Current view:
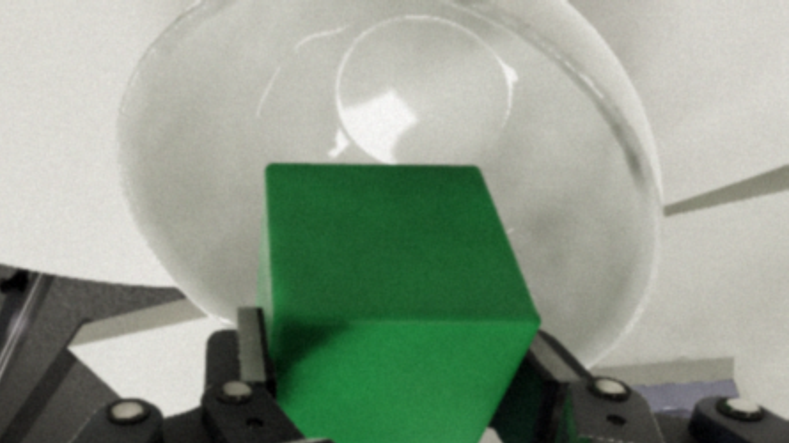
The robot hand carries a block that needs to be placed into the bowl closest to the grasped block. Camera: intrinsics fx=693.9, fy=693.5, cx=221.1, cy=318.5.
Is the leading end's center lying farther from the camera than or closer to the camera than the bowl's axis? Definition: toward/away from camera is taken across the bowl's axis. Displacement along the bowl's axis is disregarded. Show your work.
Leading end at (356, 241), bowl at (351, 240)
Gap along the axis ≈ 14.8 mm
Pushed straight in, it lands at (373, 204)
Its miss has a component of 41.6 px closer to the camera
Scale that way ≈ 2.57 px/mm
Offset = 41.6 / 2.57 = 16.2 mm
So: Closer
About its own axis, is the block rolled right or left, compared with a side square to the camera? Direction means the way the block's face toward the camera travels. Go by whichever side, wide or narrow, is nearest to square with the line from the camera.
Right
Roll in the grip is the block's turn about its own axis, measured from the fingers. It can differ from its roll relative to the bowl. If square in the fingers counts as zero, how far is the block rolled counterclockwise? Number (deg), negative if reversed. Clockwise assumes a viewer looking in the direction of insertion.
-1
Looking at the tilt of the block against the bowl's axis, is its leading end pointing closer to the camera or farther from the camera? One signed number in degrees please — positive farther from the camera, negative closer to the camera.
10
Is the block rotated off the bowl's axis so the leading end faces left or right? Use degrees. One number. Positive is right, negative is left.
-23
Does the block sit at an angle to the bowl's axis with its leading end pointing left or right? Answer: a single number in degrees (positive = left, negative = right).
23
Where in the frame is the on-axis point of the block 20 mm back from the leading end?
(366, 297)
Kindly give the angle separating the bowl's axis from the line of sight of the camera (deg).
47
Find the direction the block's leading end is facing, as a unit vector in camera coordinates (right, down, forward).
[0.01, -0.74, 0.67]
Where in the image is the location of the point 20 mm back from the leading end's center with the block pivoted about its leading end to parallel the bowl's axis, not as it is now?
(330, 297)
